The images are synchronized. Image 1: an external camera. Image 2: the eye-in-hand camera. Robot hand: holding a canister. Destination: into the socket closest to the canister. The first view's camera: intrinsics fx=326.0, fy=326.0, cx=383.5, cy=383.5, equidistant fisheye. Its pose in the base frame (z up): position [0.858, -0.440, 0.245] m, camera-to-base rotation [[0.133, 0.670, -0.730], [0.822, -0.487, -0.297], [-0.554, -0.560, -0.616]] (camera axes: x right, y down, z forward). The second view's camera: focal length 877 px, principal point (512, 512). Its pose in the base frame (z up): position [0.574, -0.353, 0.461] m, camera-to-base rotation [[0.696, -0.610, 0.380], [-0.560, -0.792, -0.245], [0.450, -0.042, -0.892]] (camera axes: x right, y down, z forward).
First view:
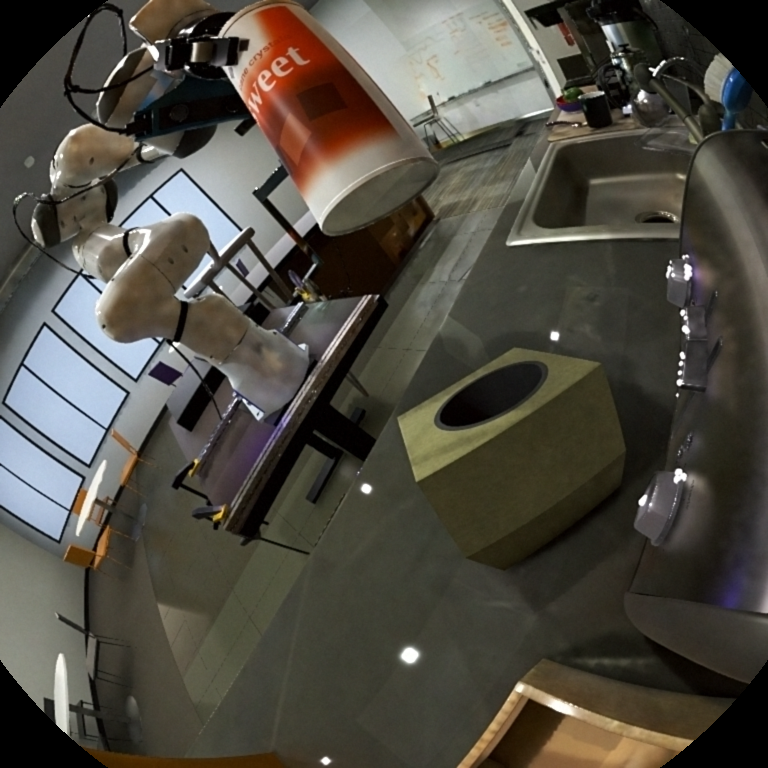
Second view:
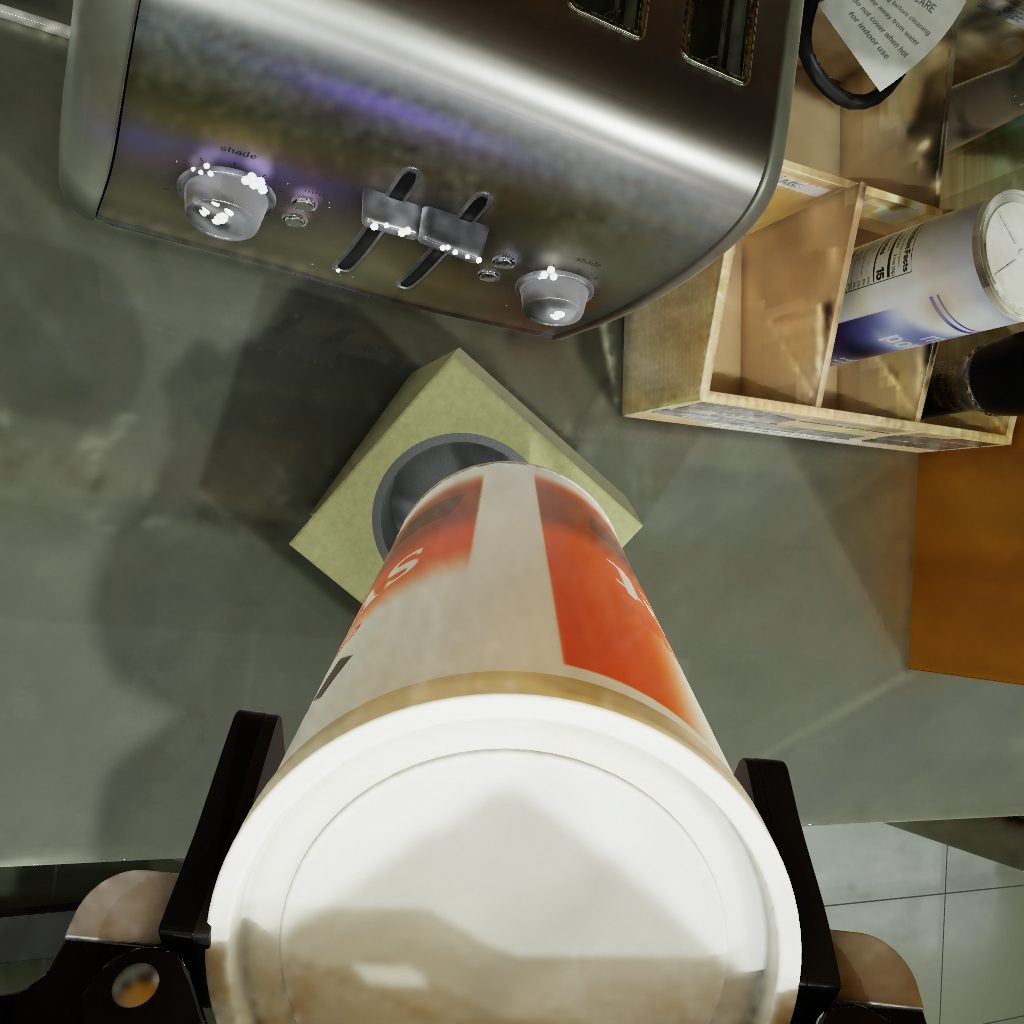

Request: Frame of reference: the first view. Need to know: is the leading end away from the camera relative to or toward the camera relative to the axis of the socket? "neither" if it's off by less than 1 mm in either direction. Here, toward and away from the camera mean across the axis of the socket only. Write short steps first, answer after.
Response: The first view: leading end at (382, 200), socket at (489, 392)
The second view: leading end at (507, 575), socket at (461, 521)
Let g be the gap along the axis, d the offset away from the first view's camera, and s the offset to the right in the first view
s ≈ 1.1 mm
In the first view it looks 119.5 mm out along the axis: 0.94 g + 0.34 d = 119.5
In the second view it looks 18.2 mm across the axis (right is positive): -0.68 d - 0.73 s = 18.2
Solving: g = 137.2 mm, d = -27.9 mm
So: Toward

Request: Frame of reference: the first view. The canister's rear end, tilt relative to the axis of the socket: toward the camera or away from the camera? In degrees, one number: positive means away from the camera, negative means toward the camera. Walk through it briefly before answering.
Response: Leading end at (382, 200)
50 mm back along its center line: (340, 138)
If it were straight, that would be at (339, 139)
The difference has a component of 0.5 px toward the camera
At about 0.8 px/mm, that's 0.5 / 0.8 = 0.6 mm
Its rear end leans asin(0.6 / 50) = 1° that way, so its leading end points away from the camera
So: -1

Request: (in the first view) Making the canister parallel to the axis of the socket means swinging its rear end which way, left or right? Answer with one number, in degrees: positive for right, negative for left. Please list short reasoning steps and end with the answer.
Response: Leading end at (382, 200)
50 mm back along its center line: (340, 138)
If it were straight, that would be at (339, 139)
The difference has a component of 1.6 px right
At about 1.66 px/mm, that's 1.6 / 1.66 = 1.0 mm
Its rear end leans asin(1.0 / 50) = 1° that way, so its leading end points left
So: -1

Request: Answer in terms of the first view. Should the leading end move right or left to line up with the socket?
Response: Left
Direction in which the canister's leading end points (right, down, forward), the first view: [0.49, 0.85, 0.19]
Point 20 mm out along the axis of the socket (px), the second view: (459, 532)
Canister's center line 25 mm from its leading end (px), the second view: (506, 599)
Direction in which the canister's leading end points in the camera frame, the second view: [0.00, -0.22, 0.98]
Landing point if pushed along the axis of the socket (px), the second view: (507, 487)
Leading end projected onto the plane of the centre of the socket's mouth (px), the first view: (498, 406)

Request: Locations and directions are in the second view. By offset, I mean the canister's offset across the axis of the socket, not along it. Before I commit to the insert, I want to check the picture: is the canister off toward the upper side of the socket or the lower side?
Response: It's off toward the upper side in the picture.

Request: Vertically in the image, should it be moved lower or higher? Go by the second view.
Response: Lower
